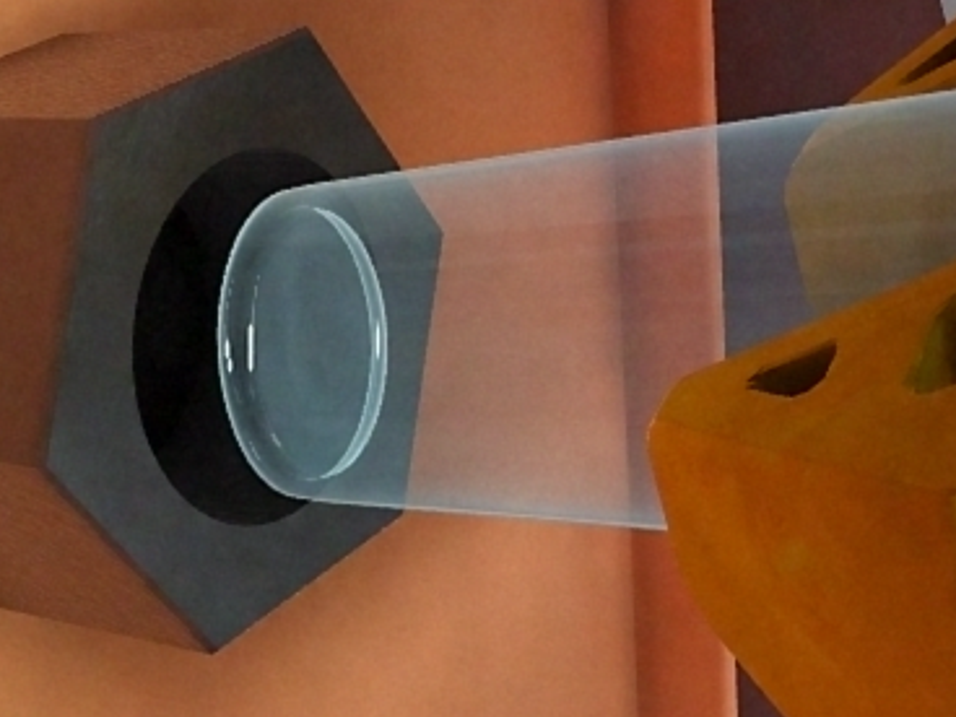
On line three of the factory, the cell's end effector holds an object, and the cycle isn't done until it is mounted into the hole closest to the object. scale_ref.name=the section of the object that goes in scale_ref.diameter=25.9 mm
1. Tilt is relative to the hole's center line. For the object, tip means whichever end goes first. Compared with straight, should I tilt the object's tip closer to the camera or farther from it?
Farther from the camera.
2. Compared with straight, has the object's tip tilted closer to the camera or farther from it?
Closer to the camera.
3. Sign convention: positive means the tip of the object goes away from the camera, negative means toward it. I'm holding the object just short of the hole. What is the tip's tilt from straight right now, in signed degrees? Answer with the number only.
-8
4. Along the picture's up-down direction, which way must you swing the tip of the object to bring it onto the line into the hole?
Upward
